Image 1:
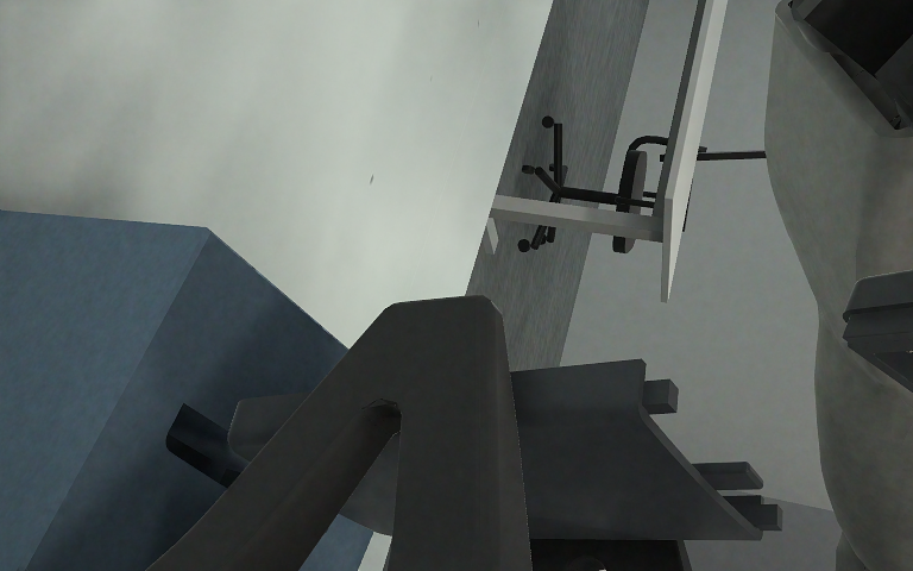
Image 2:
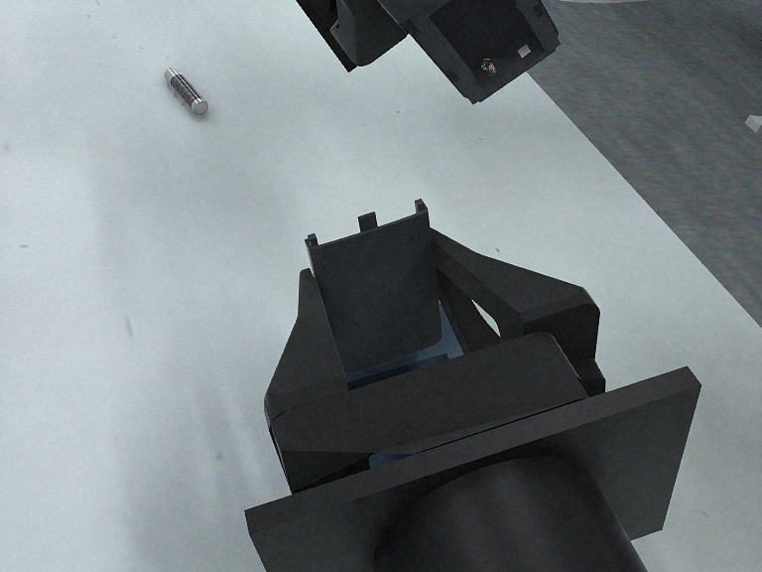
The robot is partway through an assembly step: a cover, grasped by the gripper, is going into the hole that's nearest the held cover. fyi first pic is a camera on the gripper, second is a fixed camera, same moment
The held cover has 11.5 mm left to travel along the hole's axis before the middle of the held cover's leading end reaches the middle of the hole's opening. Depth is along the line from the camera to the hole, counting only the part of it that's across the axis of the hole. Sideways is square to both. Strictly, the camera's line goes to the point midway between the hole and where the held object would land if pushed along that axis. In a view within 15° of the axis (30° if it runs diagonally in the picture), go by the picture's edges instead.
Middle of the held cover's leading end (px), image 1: [310, 478]
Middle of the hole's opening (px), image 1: [259, 479]
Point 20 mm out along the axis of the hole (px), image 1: [360, 509]
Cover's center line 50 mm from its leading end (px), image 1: [643, 466]
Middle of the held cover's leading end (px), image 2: [392, 356]
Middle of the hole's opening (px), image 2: [399, 375]
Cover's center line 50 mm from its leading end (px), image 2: [371, 245]
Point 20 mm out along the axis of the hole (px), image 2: [401, 344]
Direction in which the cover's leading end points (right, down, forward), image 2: [0.14, 0.73, 0.67]
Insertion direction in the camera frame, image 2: [-0.01, 0.61, 0.79]
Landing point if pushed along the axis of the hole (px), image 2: [391, 373]
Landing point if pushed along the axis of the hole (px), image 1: [253, 462]

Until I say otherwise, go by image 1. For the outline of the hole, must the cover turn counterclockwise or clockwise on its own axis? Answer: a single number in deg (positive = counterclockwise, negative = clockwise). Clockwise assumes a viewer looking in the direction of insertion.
-0.5

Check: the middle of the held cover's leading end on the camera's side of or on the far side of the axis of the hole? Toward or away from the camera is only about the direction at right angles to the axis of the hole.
Camera's side

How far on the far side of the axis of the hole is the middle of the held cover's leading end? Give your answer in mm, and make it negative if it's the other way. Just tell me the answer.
-2.2

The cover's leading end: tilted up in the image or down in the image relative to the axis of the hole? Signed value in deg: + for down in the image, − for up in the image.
13.0

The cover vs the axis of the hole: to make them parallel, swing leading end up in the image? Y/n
Yes

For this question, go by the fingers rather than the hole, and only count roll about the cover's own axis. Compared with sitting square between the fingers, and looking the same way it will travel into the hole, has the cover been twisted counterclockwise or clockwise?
counterclockwise

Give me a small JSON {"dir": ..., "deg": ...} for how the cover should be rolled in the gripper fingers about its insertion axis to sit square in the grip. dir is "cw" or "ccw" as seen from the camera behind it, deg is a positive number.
{"dir": "cw", "deg": 2.4}
